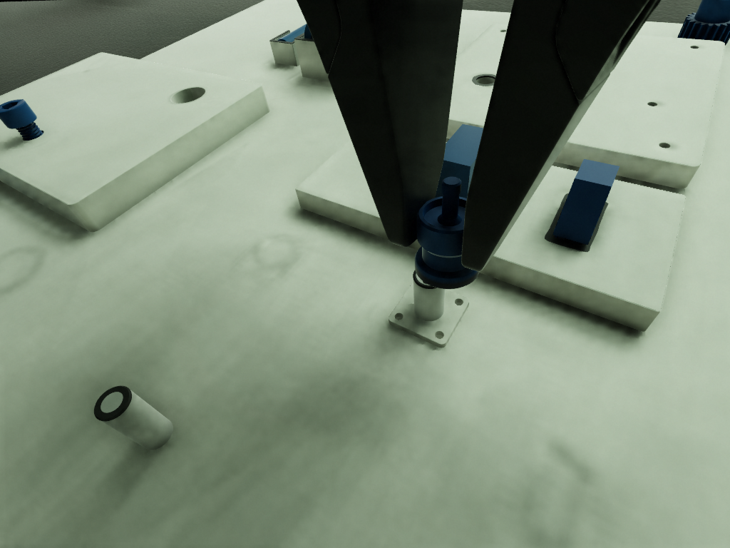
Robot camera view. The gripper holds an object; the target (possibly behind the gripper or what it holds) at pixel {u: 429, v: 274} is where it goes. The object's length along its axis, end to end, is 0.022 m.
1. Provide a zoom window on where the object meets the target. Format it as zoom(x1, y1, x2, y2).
zoom(300, 100, 550, 350)
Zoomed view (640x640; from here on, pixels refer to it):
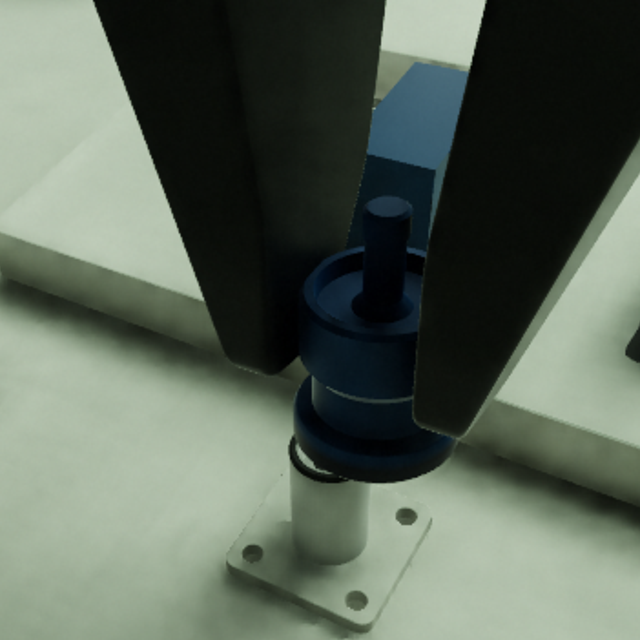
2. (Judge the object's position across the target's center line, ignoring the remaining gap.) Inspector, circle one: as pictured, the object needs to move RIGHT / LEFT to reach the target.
Left
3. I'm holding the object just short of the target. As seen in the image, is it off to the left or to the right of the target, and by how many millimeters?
To the right, 4.0 mm
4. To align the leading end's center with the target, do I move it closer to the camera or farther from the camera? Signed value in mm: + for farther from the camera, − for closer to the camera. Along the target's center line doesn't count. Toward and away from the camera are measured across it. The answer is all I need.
5.2
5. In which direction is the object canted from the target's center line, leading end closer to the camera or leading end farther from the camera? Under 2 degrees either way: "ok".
Closer
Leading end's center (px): x=375, y=429
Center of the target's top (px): x=331, y=446
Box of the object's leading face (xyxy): [293, 378, 459, 487]
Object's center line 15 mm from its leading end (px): x=383, y=287
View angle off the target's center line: 40.8 degrees
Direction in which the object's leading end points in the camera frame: [0.10, 0.73, 0.67]
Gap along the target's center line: 8.6 mm
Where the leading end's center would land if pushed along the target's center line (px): x=370, y=489
